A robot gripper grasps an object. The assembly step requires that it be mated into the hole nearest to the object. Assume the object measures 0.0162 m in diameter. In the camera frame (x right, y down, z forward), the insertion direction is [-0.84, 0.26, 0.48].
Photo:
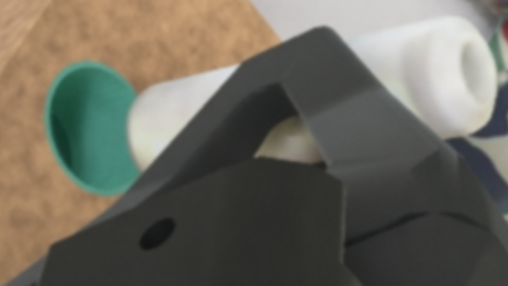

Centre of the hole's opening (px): [99, 127]
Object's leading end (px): [154, 138]
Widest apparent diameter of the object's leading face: 94 px
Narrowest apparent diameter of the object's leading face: 65 px
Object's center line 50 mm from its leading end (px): [426, 81]
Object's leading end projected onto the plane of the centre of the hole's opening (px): [140, 142]
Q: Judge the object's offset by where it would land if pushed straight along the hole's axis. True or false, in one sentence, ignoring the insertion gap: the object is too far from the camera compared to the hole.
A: True, it is too far from the camera.
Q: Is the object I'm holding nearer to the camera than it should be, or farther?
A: It's farther than it should be.
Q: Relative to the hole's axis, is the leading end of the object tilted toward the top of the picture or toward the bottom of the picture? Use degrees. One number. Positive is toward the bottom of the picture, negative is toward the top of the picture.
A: -4
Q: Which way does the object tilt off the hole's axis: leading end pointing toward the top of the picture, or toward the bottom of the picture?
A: Up
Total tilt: 4 deg
